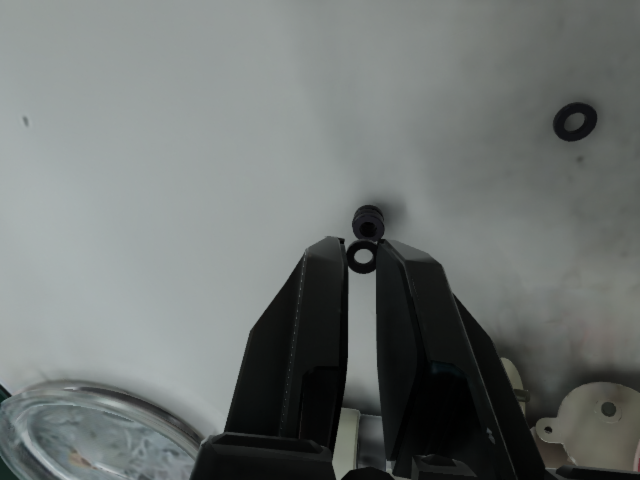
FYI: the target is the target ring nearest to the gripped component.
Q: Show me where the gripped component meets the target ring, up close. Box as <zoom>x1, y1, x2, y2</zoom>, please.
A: <zoom>330, 200, 430, 300</zoom>
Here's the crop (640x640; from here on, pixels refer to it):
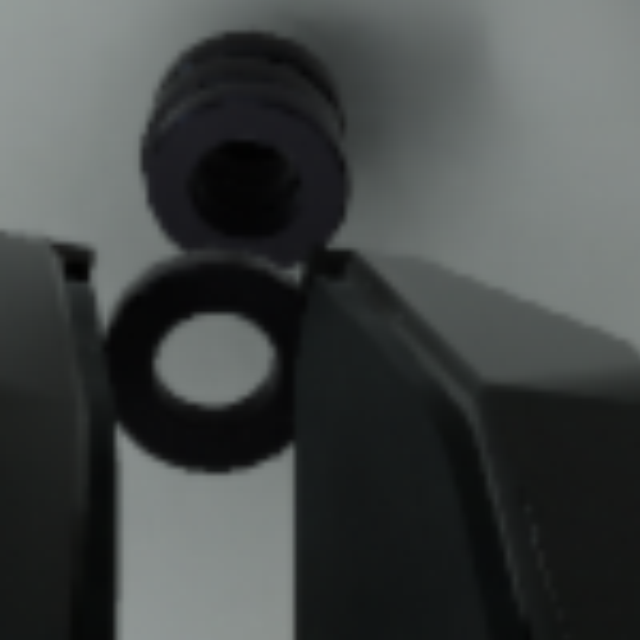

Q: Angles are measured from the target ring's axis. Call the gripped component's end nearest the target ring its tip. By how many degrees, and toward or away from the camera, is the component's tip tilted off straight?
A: 11.9 degrees, away from the camera.

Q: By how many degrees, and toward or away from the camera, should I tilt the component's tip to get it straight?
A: 11.9 degrees, toward the camera.

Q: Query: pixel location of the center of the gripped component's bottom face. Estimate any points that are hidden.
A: (213, 351)

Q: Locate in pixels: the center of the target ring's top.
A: (246, 190)

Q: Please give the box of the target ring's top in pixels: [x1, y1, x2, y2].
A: [145, 100, 349, 276]

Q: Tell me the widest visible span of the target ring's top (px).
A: 206

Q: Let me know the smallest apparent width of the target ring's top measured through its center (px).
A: 176

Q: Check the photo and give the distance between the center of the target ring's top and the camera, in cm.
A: 12.3 cm

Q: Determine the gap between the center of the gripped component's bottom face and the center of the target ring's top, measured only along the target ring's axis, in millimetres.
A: 14.0

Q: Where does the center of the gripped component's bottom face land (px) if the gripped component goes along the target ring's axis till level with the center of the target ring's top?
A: (240, 185)
